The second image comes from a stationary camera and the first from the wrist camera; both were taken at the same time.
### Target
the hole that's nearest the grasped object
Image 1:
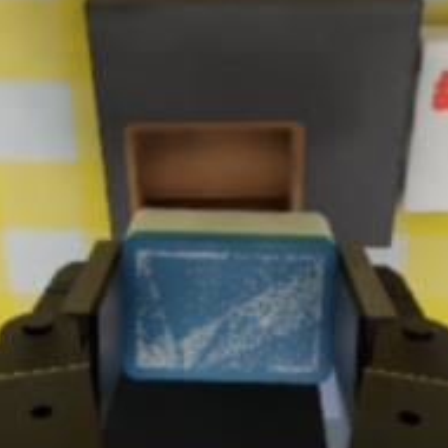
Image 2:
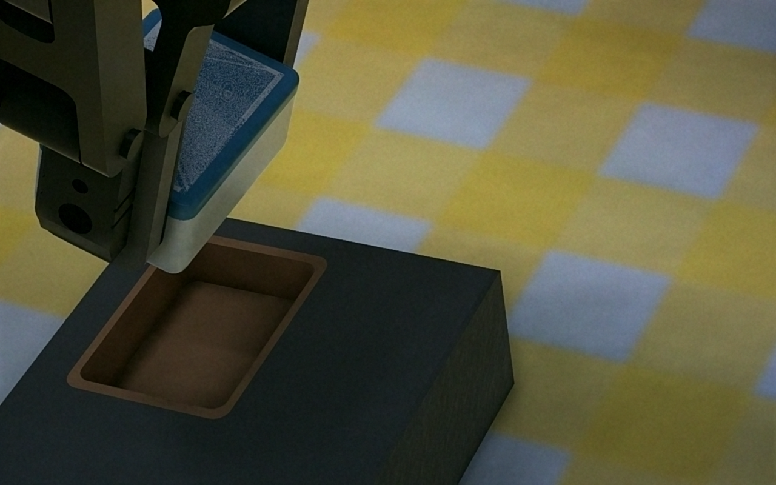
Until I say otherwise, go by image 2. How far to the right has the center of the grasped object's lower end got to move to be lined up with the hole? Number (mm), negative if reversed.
+1

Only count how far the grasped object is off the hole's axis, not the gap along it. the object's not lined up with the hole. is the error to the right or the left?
to the left

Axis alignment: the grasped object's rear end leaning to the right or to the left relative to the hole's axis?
right

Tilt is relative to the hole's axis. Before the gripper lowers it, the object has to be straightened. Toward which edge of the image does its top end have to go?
Left

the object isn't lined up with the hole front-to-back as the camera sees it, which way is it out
forward, toward the camera

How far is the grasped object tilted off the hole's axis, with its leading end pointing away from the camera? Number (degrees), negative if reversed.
+11

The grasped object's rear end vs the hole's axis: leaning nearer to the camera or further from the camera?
nearer

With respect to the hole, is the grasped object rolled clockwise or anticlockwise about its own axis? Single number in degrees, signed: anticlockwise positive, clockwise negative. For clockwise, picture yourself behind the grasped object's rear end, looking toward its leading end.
-2

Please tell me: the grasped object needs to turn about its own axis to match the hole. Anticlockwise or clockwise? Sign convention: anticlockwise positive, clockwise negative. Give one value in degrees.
+2
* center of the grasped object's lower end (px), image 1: (228, 272)
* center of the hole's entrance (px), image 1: (215, 177)
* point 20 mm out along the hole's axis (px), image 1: (214, 224)
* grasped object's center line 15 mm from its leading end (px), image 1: (228, 303)
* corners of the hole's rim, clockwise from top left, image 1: (131, 128), (296, 127), (292, 221), (140, 222)
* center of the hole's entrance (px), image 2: (199, 320)
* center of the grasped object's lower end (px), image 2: (161, 176)
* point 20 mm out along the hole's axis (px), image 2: (181, 241)
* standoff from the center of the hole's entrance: 39 mm
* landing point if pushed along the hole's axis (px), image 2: (198, 334)
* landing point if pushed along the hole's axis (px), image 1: (228, 171)

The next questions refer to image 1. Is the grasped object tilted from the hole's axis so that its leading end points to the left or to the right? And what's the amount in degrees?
right, 1 deg

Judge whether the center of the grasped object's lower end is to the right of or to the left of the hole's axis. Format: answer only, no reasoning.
right

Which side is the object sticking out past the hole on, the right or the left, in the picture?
right
